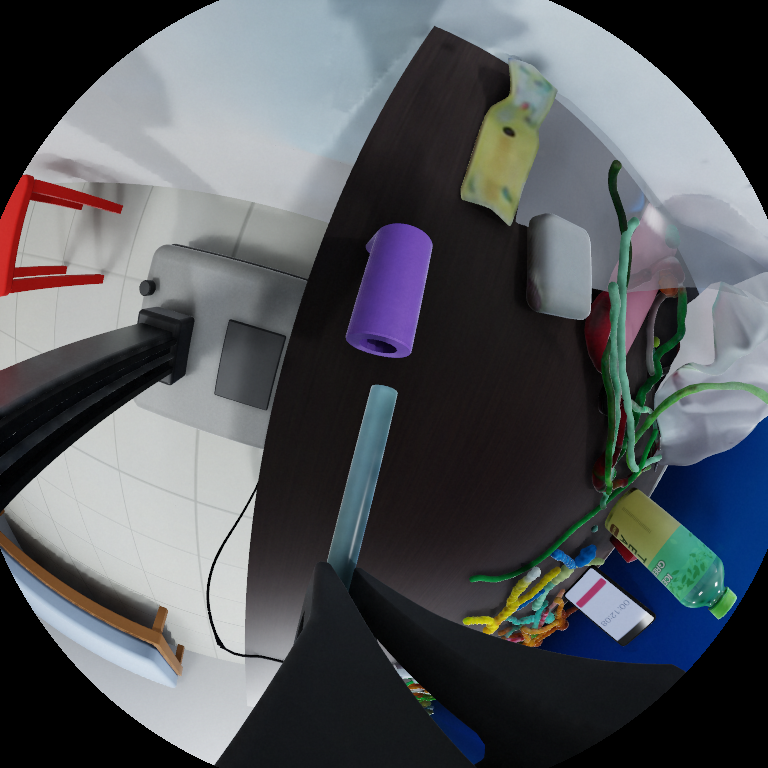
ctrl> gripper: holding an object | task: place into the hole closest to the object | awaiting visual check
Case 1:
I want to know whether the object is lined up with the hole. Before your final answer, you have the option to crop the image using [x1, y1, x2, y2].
[300, 310, 480, 490]
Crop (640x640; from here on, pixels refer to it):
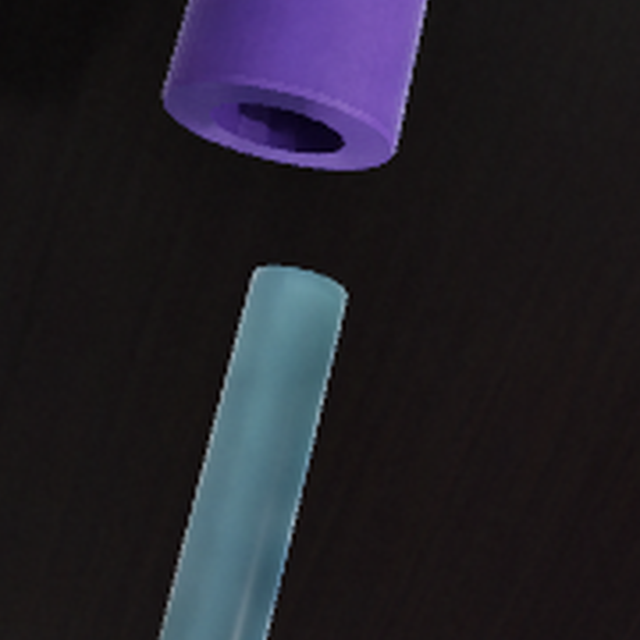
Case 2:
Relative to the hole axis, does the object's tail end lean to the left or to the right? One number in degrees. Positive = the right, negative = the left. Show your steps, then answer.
Leading end at (300, 284)
20 mm back along its center line: (239, 531)
If it were straight, that would be at (243, 531)
The difference has a component of 5.5 px to the left
At about 13.09 px/mm, that's 5.5 / 13.09 = 0.4 mm
Its tail end leans asin(0.4 / 20) = 1° that way, so its leading end points to the right
Answer: -1
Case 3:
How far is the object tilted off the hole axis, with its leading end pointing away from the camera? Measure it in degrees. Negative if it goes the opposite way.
9
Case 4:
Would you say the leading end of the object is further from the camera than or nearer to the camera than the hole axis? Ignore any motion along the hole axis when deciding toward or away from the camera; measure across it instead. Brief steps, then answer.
Leading end at (300, 284), hole at (277, 129)
Gap along the axis ≈ 12.7 mm
Pushed straight in, it lands at (334, 135)
Its miss has a component of 7.0 px nearer to the camera
Scale that way ≈ 3.54 px/mm
Offset = 7.0 / 3.54 = 2.0 mm
Answer: Nearer
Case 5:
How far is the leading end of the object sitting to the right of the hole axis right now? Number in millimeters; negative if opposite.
4.7
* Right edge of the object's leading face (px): (347, 296)
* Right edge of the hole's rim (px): (345, 145)
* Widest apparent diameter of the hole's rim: 140 px
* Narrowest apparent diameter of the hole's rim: 40 px
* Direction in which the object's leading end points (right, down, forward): [0.23, -0.92, 0.33]
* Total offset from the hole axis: 5.1 mm
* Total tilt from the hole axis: 9°
